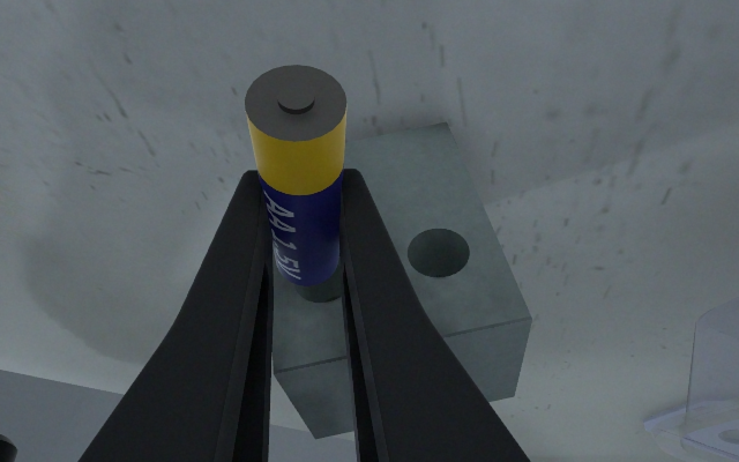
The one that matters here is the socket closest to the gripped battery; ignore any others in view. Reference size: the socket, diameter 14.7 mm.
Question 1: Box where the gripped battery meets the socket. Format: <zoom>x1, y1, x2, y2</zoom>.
<zoom>70, 30, 440, 400</zoom>
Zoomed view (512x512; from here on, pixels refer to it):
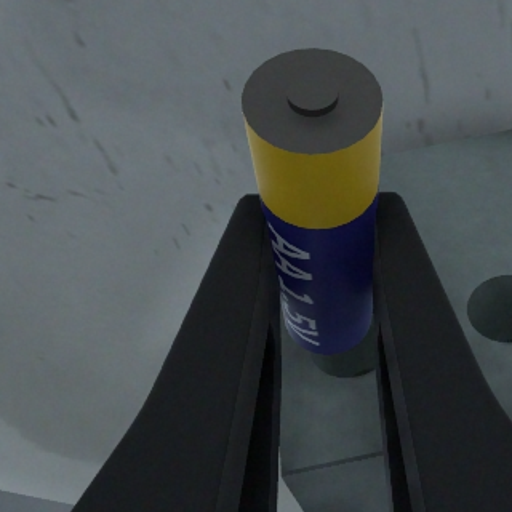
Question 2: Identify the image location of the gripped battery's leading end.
(328, 315)
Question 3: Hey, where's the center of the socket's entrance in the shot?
(352, 340)
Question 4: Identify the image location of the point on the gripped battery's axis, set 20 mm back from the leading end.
(323, 250)
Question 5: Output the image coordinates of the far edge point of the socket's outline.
(340, 309)
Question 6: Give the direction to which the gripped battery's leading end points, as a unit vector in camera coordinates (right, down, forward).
[-0.08, 0.48, 0.87]
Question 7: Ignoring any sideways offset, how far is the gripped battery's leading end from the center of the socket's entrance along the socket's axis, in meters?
0.0104 m
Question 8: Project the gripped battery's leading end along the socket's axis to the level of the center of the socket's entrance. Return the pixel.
(342, 352)
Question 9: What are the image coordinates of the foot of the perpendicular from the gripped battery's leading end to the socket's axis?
(339, 303)
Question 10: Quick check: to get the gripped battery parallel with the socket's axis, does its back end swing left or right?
left
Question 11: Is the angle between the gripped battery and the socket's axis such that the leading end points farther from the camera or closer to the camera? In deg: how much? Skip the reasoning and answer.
15° farther
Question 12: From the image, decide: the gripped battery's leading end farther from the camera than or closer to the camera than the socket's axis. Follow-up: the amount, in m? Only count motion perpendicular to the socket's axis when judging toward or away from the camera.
0.0015 m closer
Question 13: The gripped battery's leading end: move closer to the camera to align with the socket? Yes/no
no
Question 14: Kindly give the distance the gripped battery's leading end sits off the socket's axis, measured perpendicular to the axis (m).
0.0027
